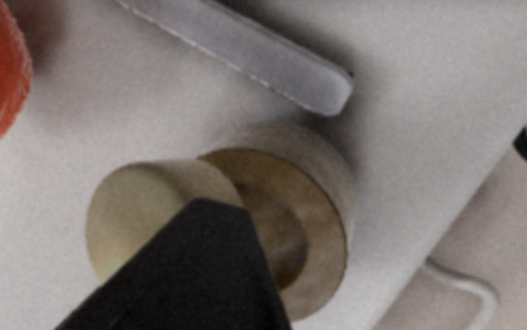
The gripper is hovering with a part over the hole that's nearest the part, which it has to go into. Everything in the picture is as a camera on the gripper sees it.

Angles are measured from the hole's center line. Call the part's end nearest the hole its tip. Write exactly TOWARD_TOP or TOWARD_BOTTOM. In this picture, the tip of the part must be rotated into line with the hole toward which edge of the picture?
TOWARD_TOP
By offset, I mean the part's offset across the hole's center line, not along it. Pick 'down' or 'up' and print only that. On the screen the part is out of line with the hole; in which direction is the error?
up
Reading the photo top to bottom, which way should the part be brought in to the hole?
Toward the bottom
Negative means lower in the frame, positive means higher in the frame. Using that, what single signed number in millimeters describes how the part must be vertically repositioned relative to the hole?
-19.5 mm
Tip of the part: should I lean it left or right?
Left.
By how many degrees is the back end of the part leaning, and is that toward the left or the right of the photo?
11°, toward the left.
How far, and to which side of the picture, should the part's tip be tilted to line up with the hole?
11° to the left
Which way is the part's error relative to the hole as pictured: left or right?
Left
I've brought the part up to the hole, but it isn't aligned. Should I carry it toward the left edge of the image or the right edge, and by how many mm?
The right edge, 4.0 mm
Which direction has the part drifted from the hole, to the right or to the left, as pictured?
It has drifted to the left.
